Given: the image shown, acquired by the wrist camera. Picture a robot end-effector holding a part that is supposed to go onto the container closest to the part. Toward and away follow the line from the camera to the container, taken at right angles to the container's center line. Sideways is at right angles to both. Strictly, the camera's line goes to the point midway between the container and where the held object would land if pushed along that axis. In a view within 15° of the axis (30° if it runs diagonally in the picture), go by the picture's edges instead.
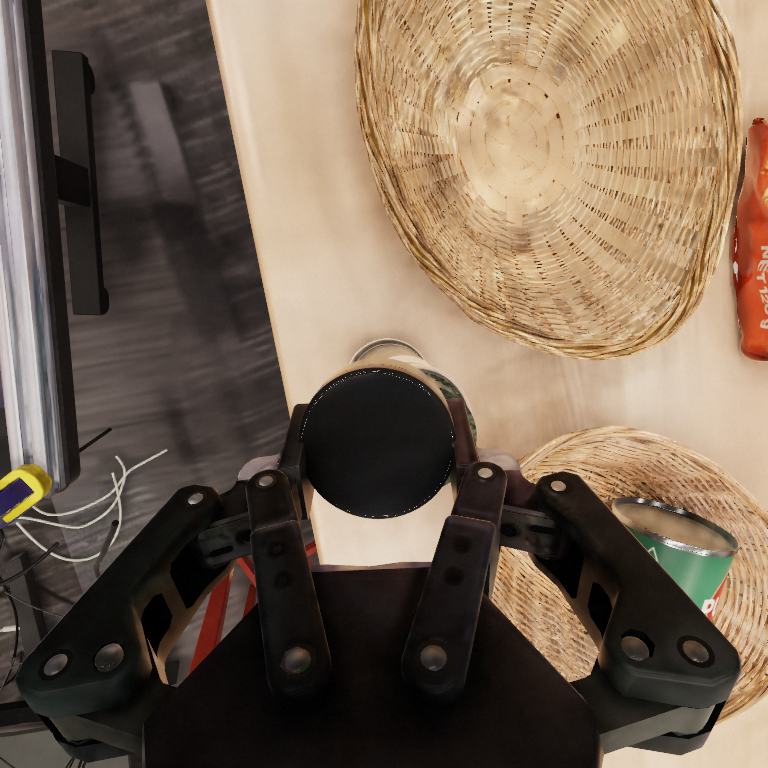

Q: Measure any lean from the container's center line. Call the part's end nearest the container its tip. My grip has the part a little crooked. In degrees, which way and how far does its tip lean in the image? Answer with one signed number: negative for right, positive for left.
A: -8°
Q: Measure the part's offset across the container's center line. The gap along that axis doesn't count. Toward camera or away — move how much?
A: 14.8 mm away from the camera.
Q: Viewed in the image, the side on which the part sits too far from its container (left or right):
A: Left
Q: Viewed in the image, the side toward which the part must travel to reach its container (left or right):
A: Right
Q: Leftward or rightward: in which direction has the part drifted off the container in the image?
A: Leftward
